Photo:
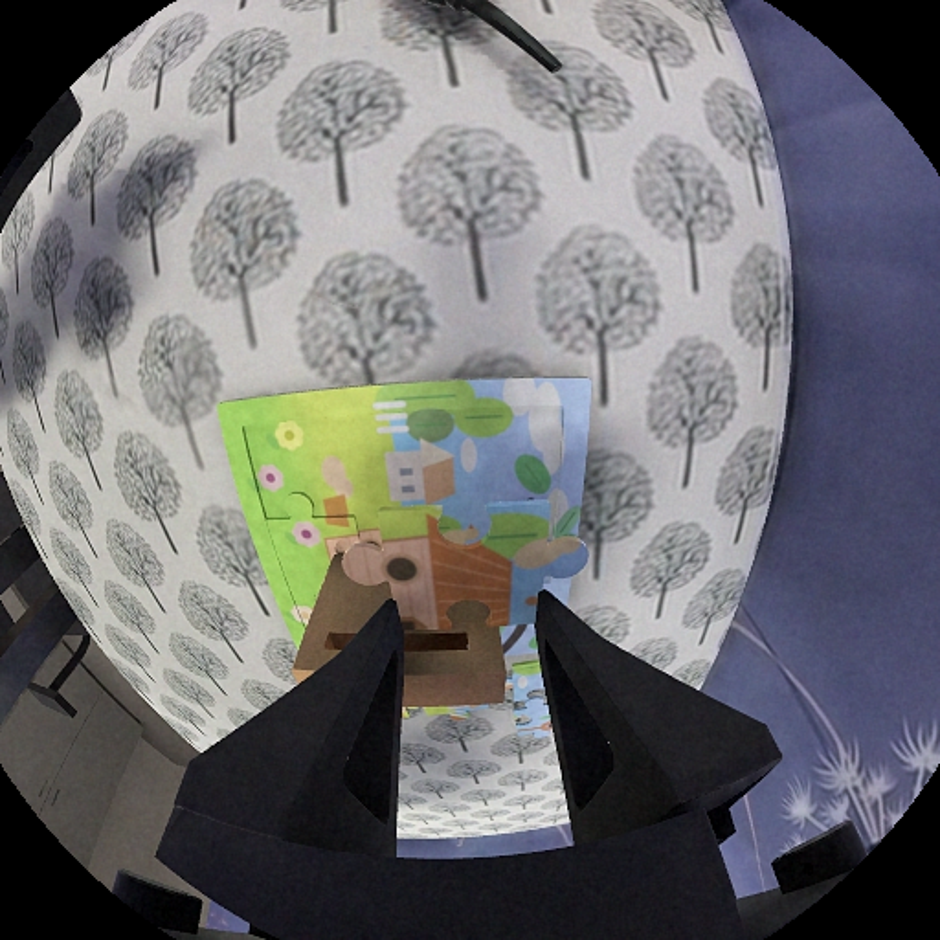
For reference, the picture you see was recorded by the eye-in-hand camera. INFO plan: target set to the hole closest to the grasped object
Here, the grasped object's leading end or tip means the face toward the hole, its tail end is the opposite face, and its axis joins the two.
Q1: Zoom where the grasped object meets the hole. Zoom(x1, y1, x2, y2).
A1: zoom(240, 280, 690, 730)
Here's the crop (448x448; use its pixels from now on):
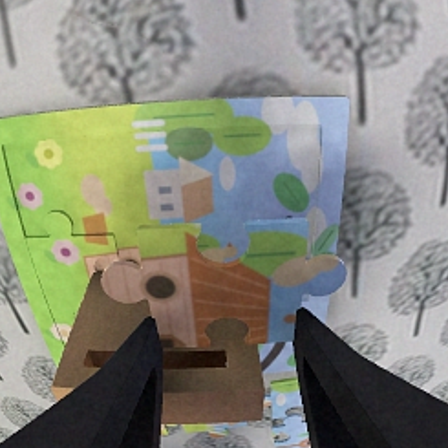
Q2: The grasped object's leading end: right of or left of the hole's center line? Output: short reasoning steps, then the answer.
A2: Leading end at [227, 344], hole at [153, 360]
Gap along the axis ≈ 10.4 mm
Pushed straight in, it lands at [227, 365]
Its miss has a component of 72.9 px right
Scale that way ≈ 3.1 px/mm
Offset = 72.9 / 3.1 = 23.5 mm
So: Right
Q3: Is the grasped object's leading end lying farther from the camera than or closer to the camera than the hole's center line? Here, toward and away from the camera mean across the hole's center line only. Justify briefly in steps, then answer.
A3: Leading end at [227, 344], hole at [153, 360]
Gap along the axis ≈ 10.4 mm
Pushed straight in, it lands at [227, 365]
Its miss has a component of 13.1 px closer to the camera
Scale that way ≈ 2.3 px/mm
Offset = 13.1 / 2.3 = 5.7 mm
So: Closer
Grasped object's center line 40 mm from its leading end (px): [225, 231]
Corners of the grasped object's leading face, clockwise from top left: [158, 342], [295, 337], [296, 342], [158, 347]
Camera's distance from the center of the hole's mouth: 12.9 cm
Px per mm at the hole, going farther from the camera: 2.2
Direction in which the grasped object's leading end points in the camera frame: [0.01, 0.91, 0.41]
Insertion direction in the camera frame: [0.01, 0.92, 0.40]
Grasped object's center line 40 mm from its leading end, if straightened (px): [224, 230]
